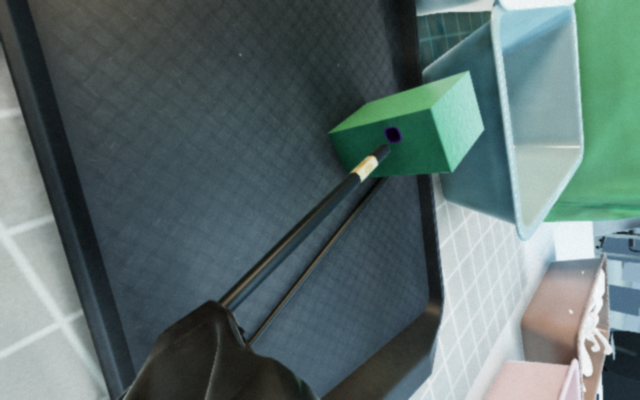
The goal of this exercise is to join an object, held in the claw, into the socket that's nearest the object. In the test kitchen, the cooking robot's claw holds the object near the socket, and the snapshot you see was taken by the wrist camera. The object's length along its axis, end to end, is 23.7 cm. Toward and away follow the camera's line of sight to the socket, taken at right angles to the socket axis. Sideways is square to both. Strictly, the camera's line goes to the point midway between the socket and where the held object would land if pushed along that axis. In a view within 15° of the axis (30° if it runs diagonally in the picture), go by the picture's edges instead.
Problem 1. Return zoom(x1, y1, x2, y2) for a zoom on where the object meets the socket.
zoom(340, 80, 440, 180)
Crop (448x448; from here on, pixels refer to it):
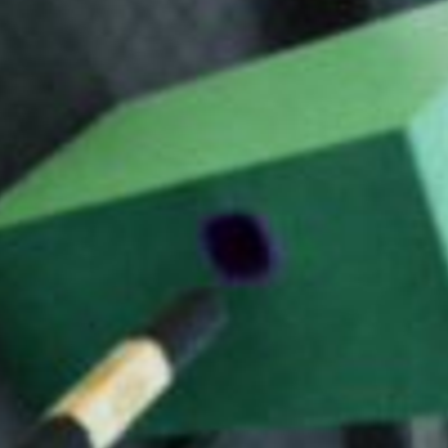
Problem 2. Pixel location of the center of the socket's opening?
[237, 246]
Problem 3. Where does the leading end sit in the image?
[202, 306]
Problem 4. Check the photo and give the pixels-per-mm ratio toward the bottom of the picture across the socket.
6.7
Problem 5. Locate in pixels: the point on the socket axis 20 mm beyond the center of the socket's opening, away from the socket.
[166, 313]
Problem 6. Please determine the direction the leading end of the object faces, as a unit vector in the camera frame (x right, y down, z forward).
[0.59, -0.56, 0.58]
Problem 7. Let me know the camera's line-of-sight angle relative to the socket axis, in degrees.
41°
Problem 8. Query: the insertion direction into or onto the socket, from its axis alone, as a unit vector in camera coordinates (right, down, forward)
[0.63, -0.59, 0.50]
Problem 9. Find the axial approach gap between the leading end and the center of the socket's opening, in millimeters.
14 mm
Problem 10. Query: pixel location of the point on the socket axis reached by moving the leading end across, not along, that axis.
[186, 294]
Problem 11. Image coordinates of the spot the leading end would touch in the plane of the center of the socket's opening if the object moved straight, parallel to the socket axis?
[252, 258]
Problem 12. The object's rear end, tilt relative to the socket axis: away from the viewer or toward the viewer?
toward
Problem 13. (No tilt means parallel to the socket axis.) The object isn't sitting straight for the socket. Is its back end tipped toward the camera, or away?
Toward
